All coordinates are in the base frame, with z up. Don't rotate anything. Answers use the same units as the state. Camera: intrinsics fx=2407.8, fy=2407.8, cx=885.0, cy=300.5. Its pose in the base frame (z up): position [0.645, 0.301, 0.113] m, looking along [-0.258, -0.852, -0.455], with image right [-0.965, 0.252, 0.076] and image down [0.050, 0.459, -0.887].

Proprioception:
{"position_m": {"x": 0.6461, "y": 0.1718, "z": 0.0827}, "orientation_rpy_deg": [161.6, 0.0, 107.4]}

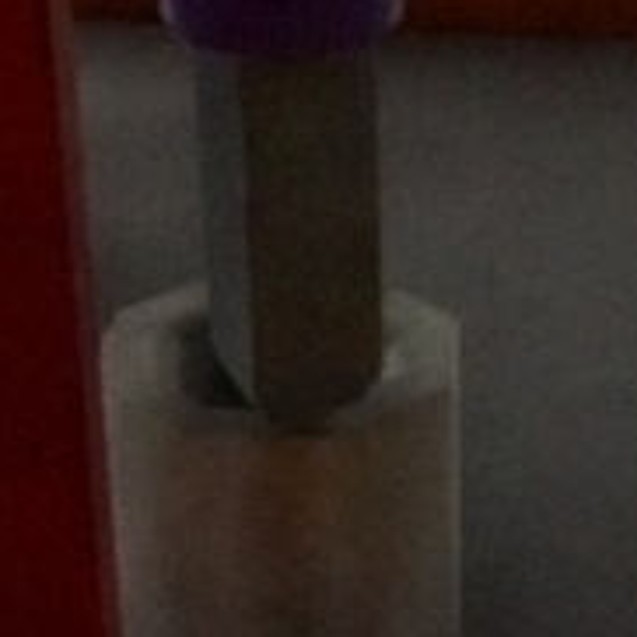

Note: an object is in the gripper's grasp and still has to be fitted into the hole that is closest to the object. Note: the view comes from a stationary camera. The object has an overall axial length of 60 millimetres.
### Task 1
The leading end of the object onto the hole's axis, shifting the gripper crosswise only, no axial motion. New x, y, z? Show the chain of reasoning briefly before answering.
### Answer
Now at {"x": 0.6461, "y": 0.1718, "z": 0.0827}
Move by {"x": 0.0009, "y": -0.0097, "z": 0.0000}
x: 0.6461 + 0.0009 = 0.6470
y: 0.1718 - 0.0097 = 0.1621
z: 0.0827 + 0.0000 = 0.0827
=> {"x": 0.6470, "y": 0.1621, "z": 0.0827}
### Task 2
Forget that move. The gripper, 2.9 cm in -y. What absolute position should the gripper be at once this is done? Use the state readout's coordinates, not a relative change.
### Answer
{"x": 0.6461, "y": 0.1428, "z": 0.0827}
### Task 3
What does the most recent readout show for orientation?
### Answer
[161.6, 0.0, 107.4]
